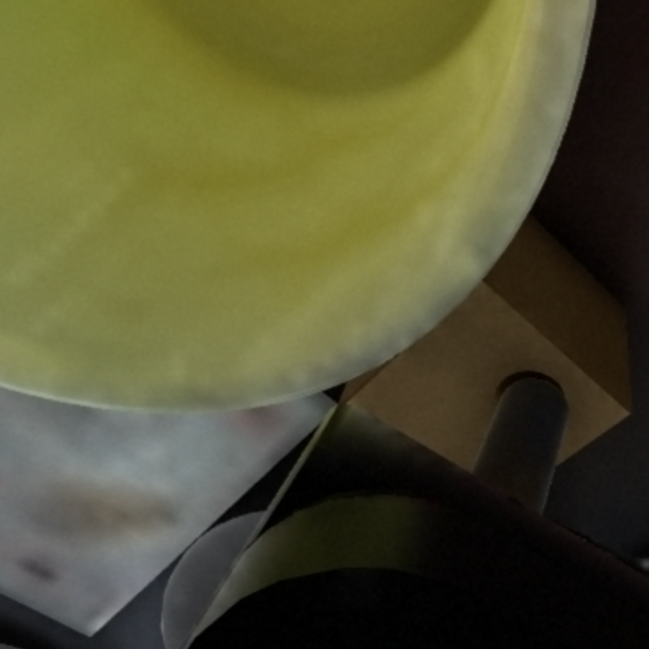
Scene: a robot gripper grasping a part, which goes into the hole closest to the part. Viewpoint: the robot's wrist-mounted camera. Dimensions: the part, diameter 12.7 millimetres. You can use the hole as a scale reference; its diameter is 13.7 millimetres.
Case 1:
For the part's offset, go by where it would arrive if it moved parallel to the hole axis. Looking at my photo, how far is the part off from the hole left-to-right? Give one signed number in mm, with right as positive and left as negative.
+1.1 mm
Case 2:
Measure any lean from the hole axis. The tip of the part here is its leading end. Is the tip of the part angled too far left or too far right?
Too far right
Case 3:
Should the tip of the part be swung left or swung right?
It should be swung left.
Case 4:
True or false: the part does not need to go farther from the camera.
False
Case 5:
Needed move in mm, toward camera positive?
-4.4 mm
